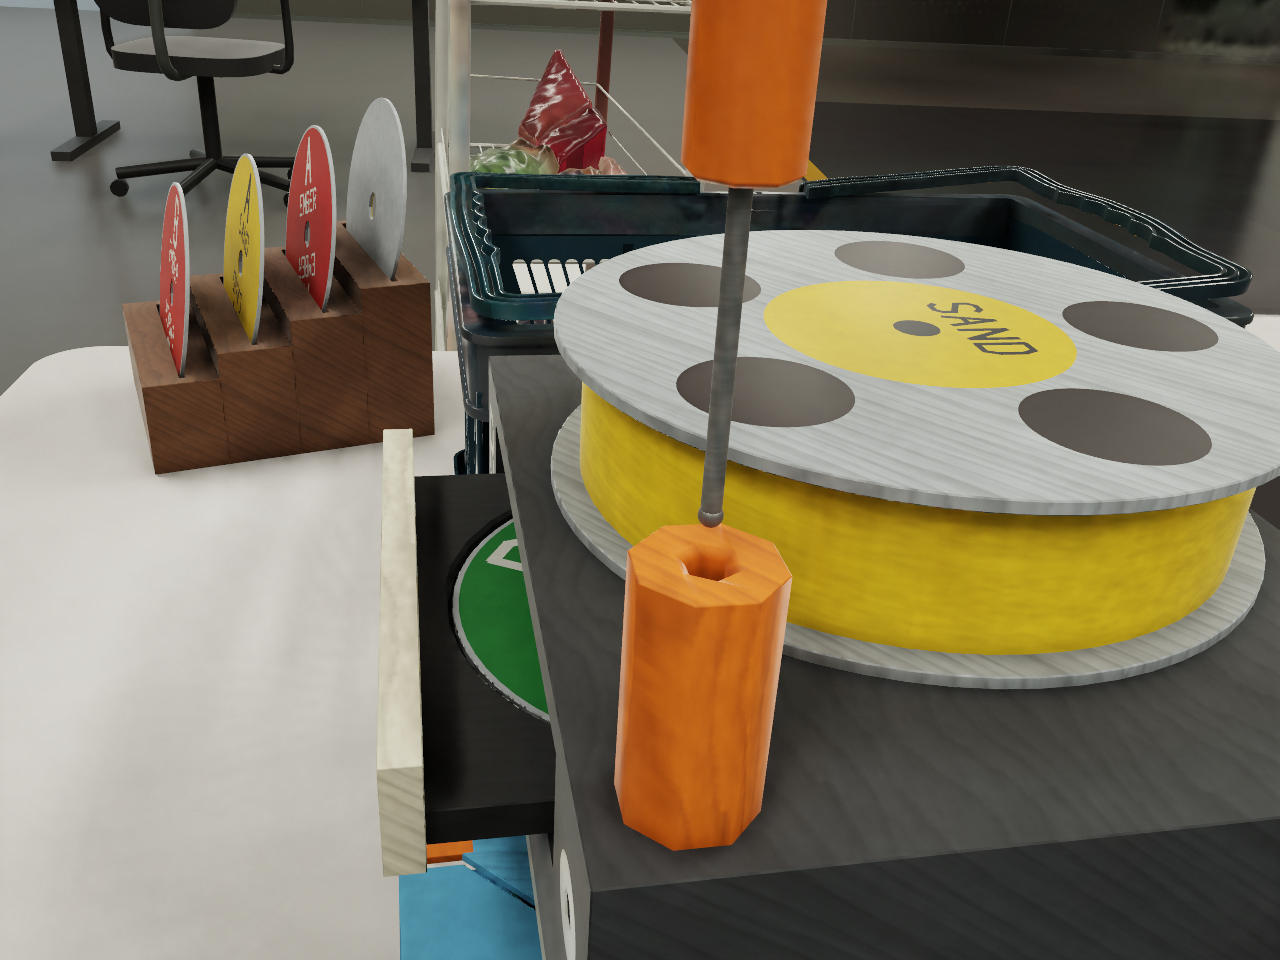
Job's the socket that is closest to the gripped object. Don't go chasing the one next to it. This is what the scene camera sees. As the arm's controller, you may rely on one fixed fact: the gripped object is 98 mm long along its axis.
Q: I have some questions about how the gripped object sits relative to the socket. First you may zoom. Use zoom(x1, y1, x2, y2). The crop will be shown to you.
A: zoom(480, 280, 830, 630)
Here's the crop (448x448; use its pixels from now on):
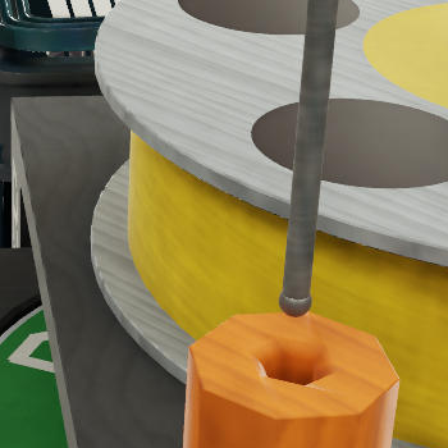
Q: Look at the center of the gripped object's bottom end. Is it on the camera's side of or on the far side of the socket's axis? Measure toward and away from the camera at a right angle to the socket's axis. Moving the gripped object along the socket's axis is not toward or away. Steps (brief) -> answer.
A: Bottom at (294, 315), socket at (293, 360)
Gap along the axis ≈ 6.6 mm
Pushed straight in, it lands at (289, 367)
Its miss has a component of 6.9 px towards the camera
Scale that way ≈ 4.7 px/mm
Offset = 6.9 / 4.7 = 1.5 mm
Final answer: Camera's side
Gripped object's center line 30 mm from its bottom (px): (318, 51)
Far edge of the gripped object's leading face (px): (294, 307)
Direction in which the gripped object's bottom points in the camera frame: [-0.05, 0.89, 0.46]
